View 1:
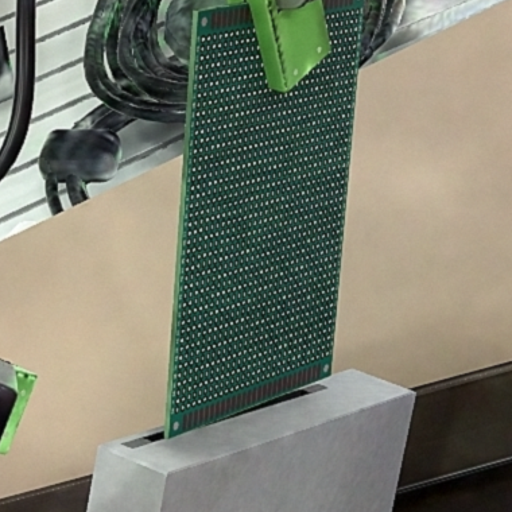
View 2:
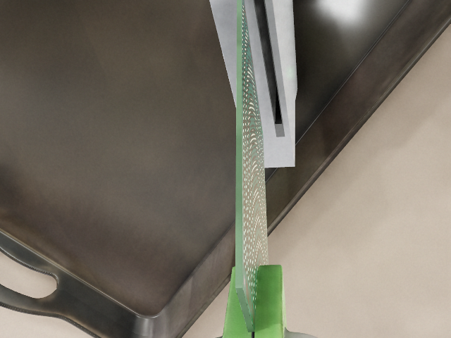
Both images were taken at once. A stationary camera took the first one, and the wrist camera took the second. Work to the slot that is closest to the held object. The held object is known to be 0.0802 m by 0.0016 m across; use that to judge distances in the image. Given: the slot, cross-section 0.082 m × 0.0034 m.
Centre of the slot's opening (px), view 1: (230, 414)
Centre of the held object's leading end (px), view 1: (251, 405)
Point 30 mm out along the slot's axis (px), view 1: (249, 317)
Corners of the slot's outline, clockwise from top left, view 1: (142, 437), (301, 389), (311, 392), (152, 441)
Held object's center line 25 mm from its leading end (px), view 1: (257, 323)
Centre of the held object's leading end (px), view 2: (251, 68)
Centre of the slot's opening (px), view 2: (268, 60)
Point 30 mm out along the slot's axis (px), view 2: (266, 114)
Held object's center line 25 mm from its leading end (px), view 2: (252, 110)
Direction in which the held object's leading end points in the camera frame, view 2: [0.02, -0.76, 0.64]
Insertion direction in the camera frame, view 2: [0.08, -0.81, 0.58]
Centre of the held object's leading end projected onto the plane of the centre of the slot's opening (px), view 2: (252, 60)
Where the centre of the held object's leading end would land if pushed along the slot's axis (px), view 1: (248, 421)

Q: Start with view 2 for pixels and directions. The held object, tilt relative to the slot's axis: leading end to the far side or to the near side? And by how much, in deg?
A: Far side, 5°

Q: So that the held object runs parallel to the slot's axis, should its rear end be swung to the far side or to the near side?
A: Far side

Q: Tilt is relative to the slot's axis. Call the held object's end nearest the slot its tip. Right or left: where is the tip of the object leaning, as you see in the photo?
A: left

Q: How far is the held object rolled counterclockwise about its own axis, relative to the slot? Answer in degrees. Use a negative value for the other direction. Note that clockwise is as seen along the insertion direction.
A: -2

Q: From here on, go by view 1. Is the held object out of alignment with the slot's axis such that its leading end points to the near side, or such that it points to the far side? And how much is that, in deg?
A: Far side, 1°
